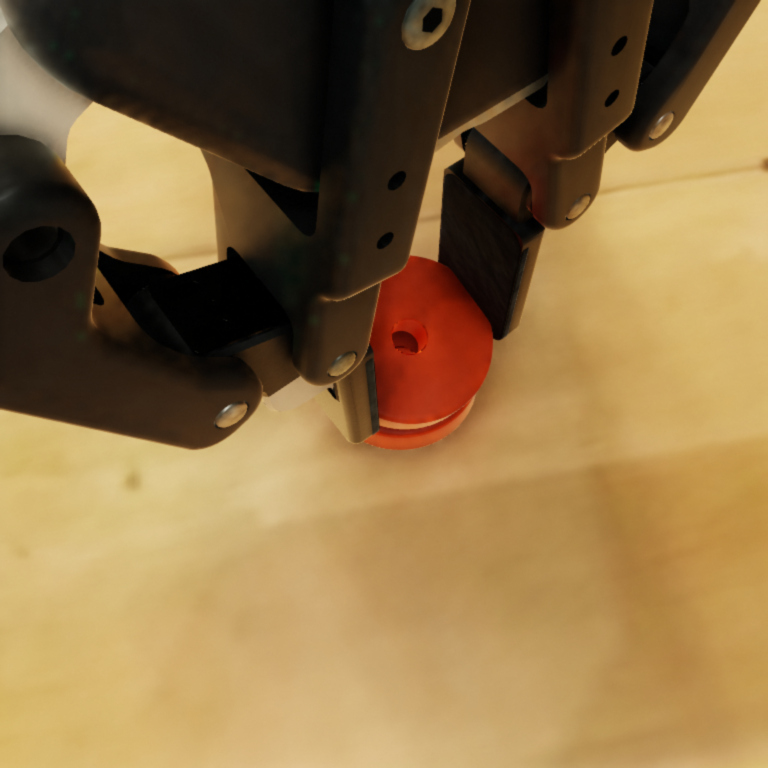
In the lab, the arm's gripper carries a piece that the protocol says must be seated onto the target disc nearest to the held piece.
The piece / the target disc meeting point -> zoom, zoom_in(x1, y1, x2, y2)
zoom_in(230, 200, 570, 540)
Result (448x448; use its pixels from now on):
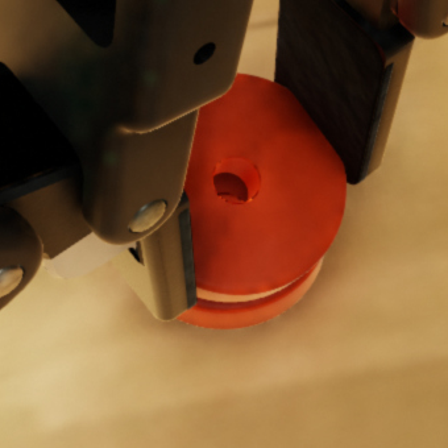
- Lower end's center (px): (226, 194)
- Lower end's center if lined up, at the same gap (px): (224, 194)
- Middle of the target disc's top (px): (224, 212)
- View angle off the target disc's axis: 28 degrees
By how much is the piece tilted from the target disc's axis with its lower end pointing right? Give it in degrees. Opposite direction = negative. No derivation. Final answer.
-10
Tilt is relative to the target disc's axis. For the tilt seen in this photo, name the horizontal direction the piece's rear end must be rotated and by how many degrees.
Left, 10°
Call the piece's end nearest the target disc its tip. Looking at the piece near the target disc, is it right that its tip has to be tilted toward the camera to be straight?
Yes
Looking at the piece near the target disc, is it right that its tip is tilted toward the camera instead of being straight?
No
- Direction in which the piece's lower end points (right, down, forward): [-0.16, 0.21, 0.97]
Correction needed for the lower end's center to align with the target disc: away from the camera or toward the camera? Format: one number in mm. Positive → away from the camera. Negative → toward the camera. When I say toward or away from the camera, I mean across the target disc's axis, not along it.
0
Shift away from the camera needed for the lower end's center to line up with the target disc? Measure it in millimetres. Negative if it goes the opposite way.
0
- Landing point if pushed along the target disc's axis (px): (225, 212)
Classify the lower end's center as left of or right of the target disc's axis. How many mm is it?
0 mm
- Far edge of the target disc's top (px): (226, 122)
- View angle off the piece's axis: 18 degrees
